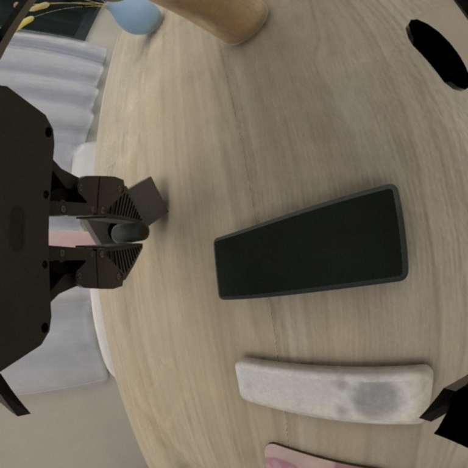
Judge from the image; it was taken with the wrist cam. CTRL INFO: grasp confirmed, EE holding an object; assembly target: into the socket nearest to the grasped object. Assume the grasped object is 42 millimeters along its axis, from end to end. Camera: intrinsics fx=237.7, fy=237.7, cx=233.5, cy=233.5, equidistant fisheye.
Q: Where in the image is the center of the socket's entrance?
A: (116, 231)
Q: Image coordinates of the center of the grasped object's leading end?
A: (118, 233)
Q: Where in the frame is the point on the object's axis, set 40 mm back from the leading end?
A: (142, 233)
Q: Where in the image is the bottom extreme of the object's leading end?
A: (118, 243)
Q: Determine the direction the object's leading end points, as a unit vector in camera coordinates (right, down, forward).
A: [-0.86, 0.00, 0.51]
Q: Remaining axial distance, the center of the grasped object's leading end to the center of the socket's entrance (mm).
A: Hard to tell from this far: probably 0 to 15 mm. A closer look would help.
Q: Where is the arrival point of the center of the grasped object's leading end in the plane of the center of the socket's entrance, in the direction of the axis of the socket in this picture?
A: (116, 233)
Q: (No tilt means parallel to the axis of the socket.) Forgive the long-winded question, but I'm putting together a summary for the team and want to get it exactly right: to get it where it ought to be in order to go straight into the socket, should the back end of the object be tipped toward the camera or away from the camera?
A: Toward
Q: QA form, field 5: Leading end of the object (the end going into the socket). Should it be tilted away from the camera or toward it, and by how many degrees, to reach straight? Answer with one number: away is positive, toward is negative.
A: 13°
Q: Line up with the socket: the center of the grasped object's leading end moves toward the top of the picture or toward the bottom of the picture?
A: up
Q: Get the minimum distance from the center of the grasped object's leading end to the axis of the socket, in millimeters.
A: 2.7 mm
